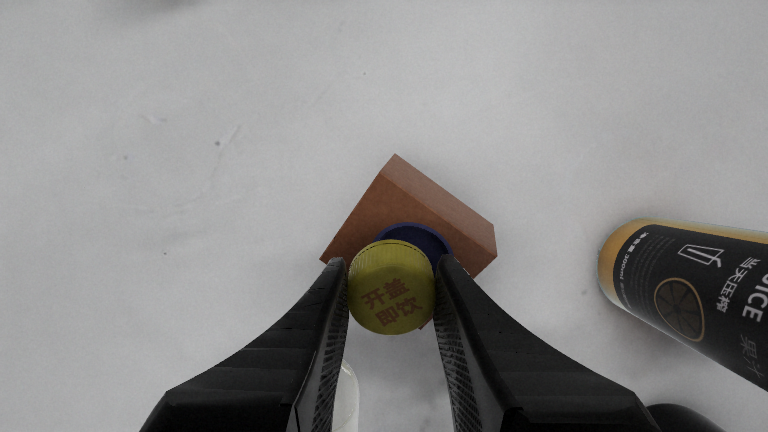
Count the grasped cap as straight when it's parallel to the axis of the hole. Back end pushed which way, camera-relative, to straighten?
Away from the camera.
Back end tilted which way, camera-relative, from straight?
Toward the camera.
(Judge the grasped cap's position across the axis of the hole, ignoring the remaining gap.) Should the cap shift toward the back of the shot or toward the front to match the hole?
Toward the back
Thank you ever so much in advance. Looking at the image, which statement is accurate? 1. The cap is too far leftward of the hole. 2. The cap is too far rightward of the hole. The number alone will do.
1
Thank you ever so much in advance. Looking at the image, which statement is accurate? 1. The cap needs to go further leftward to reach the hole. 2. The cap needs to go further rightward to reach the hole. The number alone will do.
2
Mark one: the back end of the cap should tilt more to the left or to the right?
left
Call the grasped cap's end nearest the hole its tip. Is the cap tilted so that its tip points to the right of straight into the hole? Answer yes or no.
no
